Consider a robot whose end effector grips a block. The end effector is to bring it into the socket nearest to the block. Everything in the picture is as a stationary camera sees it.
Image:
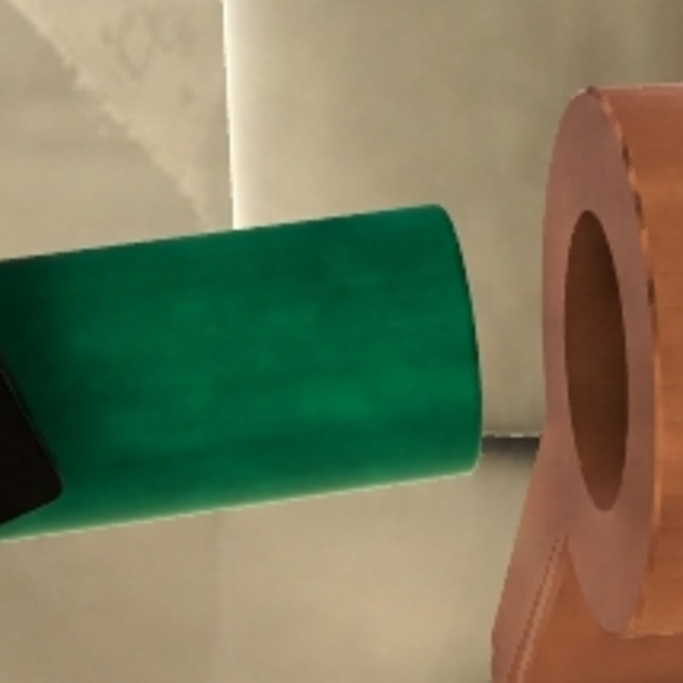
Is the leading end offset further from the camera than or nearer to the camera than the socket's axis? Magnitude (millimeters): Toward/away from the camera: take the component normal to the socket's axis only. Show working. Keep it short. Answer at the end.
Leading end at (458, 338), socket at (595, 360)
Gap along the axis ≈ 14.9 mm
Pushed straight in, it lands at (598, 329)
Its miss has a component of 5.7 px nearer to the camera
Scale that way ≈ 1.94 px/mm
Offset = 5.7 / 1.94 = 2.9 mm
Answer: 2.9 mm nearer

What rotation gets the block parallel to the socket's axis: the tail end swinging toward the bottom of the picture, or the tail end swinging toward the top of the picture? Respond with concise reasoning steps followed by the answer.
Leading end at (458, 338)
30 mm back along its center line: (170, 376)
If it were straight, that would be at (169, 356)
The difference has a component of 20.6 px toward the bottom of the picture
At about 9.81 px/mm, that's 20.6 / 9.81 = 2.1 mm
Its tail end leans asin(2.1 / 30) = 4° that way, so its leading end points toward the top of the picture
Answer: Up

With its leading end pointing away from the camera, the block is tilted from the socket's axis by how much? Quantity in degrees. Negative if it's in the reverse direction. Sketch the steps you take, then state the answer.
If it were straight, the block would be seen about 80° from end-on
It's seen about 82° from end-on
Its tail end leans 82 - 80 = 2° further from the camera, so its leading end points nearer to the camera
Answer: -2

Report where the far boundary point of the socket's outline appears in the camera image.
(565, 362)

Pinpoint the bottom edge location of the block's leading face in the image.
(475, 474)

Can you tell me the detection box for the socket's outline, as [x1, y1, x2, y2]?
[564, 210, 628, 512]

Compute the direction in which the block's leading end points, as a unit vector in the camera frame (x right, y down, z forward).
[0.97, -0.11, 0.23]
